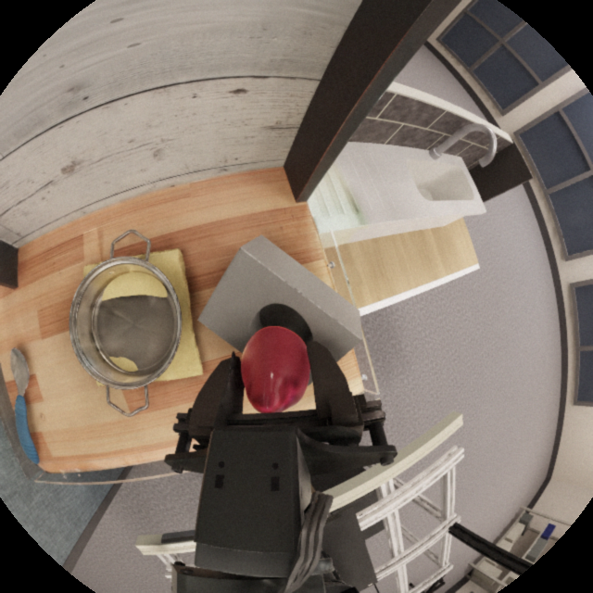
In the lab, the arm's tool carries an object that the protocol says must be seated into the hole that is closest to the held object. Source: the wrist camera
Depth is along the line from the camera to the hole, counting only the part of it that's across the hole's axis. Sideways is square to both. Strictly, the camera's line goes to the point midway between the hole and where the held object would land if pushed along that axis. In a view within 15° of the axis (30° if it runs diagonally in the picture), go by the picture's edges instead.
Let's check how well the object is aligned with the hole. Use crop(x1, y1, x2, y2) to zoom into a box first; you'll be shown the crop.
crop(170, 260, 350, 440)
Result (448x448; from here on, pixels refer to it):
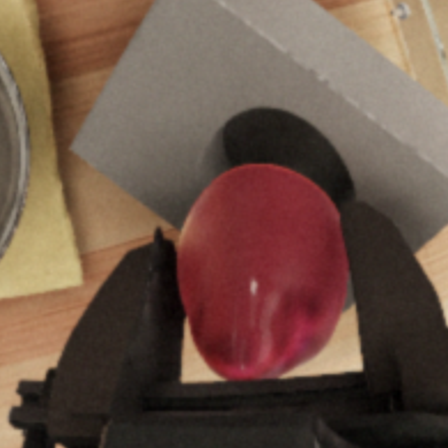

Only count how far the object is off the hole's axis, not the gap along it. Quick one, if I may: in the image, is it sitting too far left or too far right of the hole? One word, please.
right

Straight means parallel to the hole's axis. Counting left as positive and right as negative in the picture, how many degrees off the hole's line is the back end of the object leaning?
-13°

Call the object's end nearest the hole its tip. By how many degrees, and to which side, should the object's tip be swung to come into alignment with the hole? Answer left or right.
13 degrees, right

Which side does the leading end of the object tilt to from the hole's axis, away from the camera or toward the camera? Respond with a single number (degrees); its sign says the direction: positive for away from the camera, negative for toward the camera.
-2

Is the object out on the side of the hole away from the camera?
Yes

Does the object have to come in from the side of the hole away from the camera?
Yes

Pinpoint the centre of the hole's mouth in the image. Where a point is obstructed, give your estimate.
(272, 188)

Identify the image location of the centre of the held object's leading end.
(263, 233)

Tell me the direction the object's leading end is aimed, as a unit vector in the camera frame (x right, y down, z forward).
[-0.03, -0.52, 0.86]

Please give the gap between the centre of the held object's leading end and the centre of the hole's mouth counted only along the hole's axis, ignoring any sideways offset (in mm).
10.8 mm

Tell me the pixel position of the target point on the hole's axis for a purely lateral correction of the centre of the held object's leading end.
(262, 212)

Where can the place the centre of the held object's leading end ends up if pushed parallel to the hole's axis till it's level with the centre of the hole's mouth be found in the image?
(273, 208)
